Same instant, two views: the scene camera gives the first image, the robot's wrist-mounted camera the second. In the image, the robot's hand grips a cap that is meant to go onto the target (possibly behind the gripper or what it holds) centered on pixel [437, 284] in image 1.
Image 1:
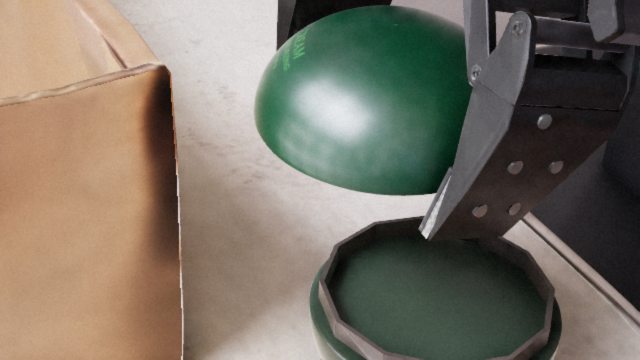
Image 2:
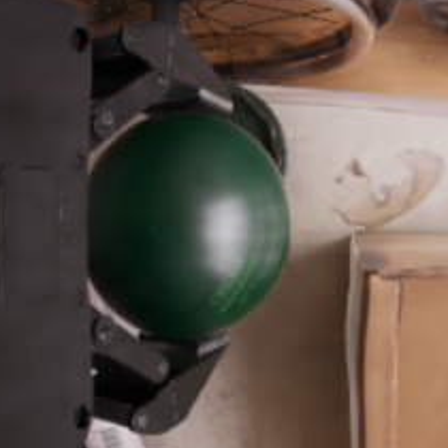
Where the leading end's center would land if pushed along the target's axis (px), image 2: (215, 217)
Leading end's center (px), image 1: (387, 116)
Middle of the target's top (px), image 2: (201, 162)
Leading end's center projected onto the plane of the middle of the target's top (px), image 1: (374, 247)
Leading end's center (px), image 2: (181, 225)
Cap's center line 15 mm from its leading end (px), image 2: (167, 227)
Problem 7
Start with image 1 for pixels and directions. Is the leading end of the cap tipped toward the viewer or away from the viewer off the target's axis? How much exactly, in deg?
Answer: 3° away
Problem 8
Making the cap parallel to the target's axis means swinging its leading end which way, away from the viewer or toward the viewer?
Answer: Toward
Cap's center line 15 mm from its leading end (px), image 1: (391, 70)
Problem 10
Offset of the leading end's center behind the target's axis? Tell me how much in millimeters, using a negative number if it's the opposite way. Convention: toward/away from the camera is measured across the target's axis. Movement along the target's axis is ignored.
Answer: 14
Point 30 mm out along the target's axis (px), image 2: (179, 158)
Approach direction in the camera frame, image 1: [-0.04, 0.83, 0.56]
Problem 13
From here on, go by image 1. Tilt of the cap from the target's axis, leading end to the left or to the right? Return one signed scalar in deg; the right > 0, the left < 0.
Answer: 0
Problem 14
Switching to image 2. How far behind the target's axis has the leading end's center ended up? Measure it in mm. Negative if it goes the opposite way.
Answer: -7
